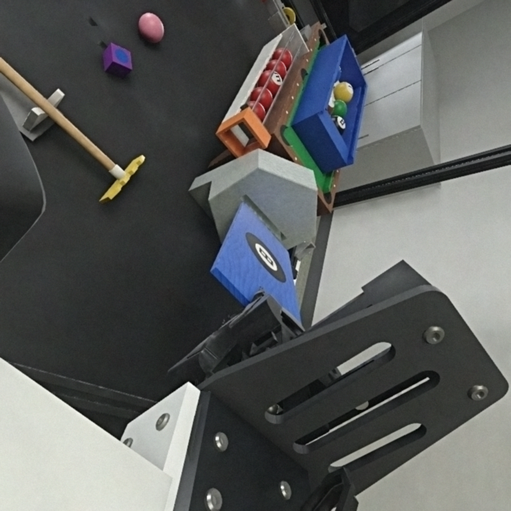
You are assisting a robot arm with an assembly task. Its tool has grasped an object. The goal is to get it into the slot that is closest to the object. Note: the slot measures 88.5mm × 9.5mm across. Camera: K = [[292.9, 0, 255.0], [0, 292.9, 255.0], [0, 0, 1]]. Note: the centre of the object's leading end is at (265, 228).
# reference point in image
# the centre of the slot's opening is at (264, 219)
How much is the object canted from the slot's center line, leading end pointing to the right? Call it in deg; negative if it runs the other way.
0.9
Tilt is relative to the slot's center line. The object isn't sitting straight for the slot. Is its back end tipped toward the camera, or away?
Toward
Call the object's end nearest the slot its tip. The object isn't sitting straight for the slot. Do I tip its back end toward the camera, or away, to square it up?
Away
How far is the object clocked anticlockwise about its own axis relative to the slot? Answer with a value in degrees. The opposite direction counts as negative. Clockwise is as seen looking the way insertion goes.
4.7
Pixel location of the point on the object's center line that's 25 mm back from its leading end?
(265, 234)
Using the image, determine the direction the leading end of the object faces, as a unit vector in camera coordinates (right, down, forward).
[0.04, -0.36, 0.93]
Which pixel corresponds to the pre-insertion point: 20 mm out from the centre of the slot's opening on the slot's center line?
(265, 230)
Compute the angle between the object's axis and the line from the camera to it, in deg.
16.0 deg
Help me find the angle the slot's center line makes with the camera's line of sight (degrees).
40.8 deg
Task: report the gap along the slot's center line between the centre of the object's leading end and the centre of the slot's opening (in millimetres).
16.6 mm
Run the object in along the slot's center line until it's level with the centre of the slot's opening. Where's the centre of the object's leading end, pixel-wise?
(265, 219)
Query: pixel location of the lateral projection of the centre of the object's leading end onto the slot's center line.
(265, 228)
